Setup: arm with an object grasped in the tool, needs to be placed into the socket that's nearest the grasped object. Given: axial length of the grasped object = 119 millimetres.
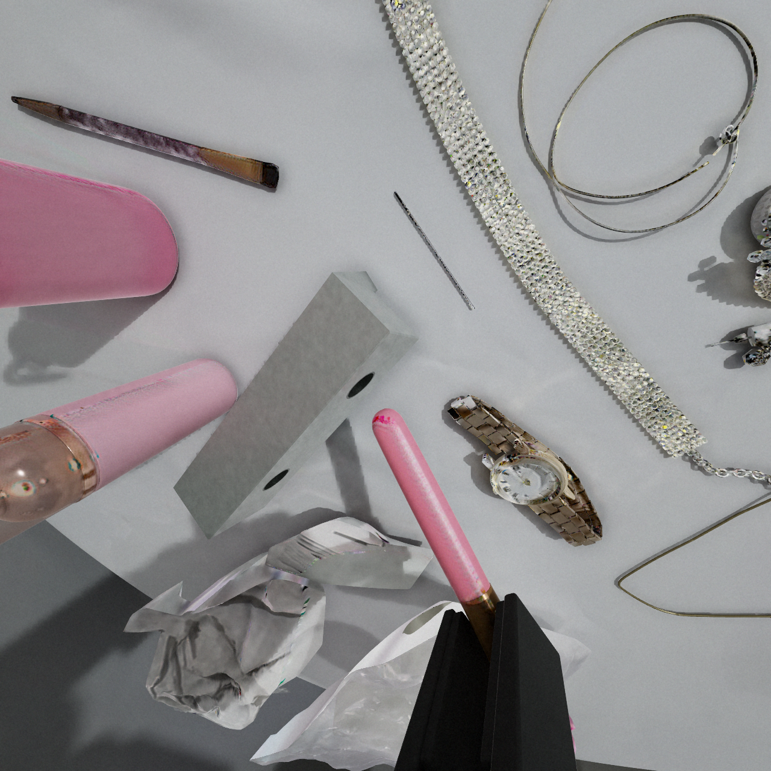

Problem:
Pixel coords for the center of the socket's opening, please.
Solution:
(360, 385)
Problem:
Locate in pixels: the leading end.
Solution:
(380, 410)
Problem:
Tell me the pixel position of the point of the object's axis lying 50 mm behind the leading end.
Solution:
(445, 533)
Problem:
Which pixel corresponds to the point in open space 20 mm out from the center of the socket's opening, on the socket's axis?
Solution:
(394, 422)
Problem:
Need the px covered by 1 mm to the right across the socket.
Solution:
2.5
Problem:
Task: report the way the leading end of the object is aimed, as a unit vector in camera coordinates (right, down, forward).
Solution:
[-0.47, -0.85, 0.24]
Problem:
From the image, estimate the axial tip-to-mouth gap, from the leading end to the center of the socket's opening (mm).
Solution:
13.1 mm
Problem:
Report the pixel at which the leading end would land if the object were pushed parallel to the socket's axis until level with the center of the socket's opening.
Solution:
(358, 386)
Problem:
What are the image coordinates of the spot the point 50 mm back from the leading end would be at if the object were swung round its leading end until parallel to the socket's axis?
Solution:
(472, 513)
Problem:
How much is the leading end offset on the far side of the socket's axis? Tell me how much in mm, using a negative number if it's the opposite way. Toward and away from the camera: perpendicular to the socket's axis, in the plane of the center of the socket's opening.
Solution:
-1.7
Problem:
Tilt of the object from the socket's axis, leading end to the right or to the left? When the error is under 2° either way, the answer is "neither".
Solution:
Right
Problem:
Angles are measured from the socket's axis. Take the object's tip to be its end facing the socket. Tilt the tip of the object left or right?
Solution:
Left
